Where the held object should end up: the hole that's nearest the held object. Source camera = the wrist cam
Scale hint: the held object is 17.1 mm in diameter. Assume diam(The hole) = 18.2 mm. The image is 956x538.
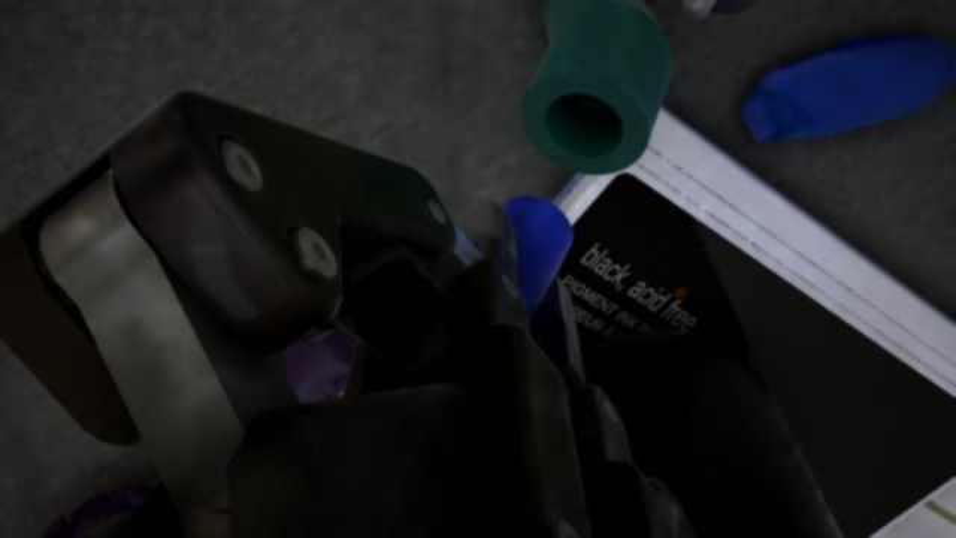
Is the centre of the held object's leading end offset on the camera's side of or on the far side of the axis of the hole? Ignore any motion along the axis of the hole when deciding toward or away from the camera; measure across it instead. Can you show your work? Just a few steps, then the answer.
Leading end at (535, 226), hole at (583, 126)
Gap along the axis ≈ 25.1 mm
Pushed straight in, it lands at (568, 150)
Its miss has a component of 28.0 px away from the camera
Scale that way ≈ 3.23 px/mm
Offset = 28.0 / 3.23 = 8.7 mm
Answer: Far side

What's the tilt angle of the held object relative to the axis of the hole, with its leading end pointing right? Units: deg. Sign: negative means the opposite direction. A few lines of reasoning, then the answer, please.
Leading end at (535, 226)
10 mm back along its center line: (518, 256)
If it were straight, that would be at (521, 260)
The difference has a component of 4.0 px left
At about 4.8 px/mm, that's 4.0 / 4.8 = 0.8 mm
Its rear end leans asin(0.8 / 10) = 5° that way, so its leading end points right
Answer: 5

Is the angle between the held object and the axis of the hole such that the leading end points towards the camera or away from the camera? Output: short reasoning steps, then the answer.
Leading end at (535, 226)
10 mm back along its center line: (518, 256)
If it were straight, that would be at (521, 260)
The difference has a component of 2.3 px towards the camera
At about 2.94 px/mm, that's 2.3 / 2.94 = 0.8 mm
Its rear end leans asin(0.8 / 10) = 5° that way, so its leading end points away from the camera
Answer: Away

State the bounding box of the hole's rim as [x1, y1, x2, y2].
[544, 93, 623, 157]

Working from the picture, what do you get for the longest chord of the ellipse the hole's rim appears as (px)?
81

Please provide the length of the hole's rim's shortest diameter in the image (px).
61

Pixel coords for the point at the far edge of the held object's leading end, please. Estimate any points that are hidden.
(525, 251)

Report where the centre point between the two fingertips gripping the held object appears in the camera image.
(493, 274)

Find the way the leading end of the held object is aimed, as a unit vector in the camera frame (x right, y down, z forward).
[0.40, -0.66, 0.64]

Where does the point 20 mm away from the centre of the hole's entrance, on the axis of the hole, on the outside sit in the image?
(558, 186)

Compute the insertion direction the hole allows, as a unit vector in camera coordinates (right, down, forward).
[0.34, -0.73, 0.59]

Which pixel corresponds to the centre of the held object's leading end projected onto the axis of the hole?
(551, 203)

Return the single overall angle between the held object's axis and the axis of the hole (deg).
7
